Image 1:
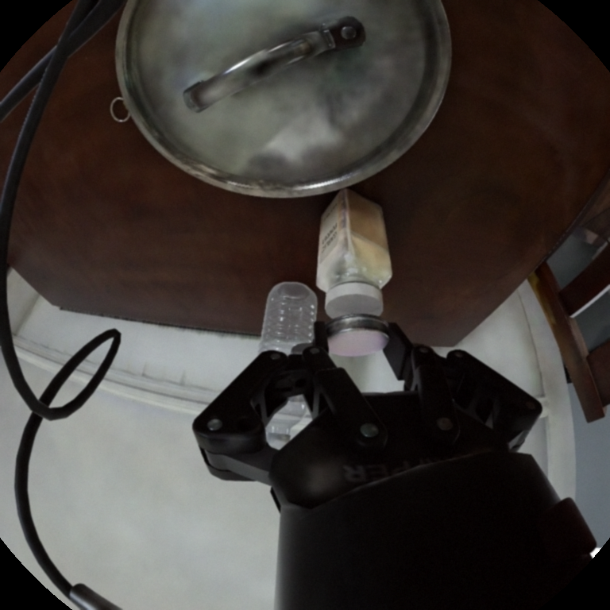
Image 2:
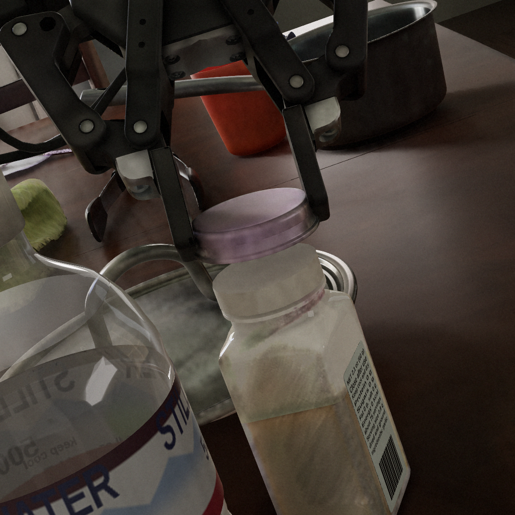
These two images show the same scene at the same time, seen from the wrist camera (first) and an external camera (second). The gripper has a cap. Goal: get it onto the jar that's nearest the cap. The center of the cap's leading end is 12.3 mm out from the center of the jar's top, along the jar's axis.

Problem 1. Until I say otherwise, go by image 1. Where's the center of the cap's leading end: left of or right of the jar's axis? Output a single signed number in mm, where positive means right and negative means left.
+0.5

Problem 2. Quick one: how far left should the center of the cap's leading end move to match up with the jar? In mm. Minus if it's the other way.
+0.5

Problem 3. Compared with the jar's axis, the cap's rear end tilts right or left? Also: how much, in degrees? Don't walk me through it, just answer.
3° right

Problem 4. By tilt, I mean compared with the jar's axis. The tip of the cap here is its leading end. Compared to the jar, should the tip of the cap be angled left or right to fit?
Right.

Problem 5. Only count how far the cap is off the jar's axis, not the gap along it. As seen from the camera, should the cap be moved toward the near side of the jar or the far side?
near

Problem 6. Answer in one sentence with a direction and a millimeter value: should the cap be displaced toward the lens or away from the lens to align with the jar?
It should be displaced 4.3 mm toward the lens.
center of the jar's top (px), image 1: [354, 310]
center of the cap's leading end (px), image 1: [355, 329]
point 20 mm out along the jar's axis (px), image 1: [354, 337]
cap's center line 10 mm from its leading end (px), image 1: [356, 344]
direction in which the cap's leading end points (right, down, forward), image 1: [0.03, -0.85, 0.52]
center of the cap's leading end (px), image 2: [257, 238]
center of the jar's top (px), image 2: [263, 267]
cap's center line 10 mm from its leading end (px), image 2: [249, 211]
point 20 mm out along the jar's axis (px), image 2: [245, 216]
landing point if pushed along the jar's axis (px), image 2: [268, 270]
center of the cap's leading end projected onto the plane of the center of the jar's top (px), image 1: [355, 313]

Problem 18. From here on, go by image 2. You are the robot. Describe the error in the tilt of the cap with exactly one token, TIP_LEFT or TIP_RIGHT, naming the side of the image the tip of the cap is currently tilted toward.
TIP_LEFT

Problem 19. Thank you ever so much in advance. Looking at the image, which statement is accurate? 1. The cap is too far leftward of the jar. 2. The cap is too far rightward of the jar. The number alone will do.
2

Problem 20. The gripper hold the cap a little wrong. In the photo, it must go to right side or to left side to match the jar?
Left side
